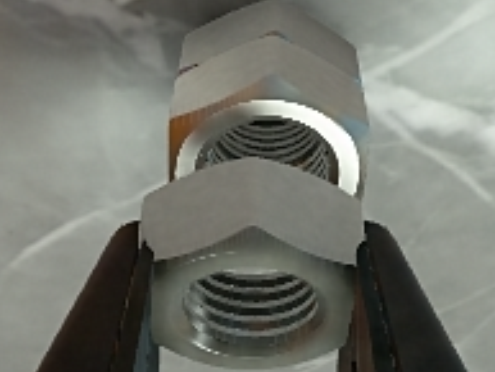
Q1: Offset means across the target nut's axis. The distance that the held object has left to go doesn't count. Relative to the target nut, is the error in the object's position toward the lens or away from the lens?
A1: Away from the lens
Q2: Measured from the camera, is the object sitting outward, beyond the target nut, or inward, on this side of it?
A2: Outward
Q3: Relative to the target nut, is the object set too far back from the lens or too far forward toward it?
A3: Too far back from the lens, 2.5 mm.
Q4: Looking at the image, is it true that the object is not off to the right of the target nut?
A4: Yes
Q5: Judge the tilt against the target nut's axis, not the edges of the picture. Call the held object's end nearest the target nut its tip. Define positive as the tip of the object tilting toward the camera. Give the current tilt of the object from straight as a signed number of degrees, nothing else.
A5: 11
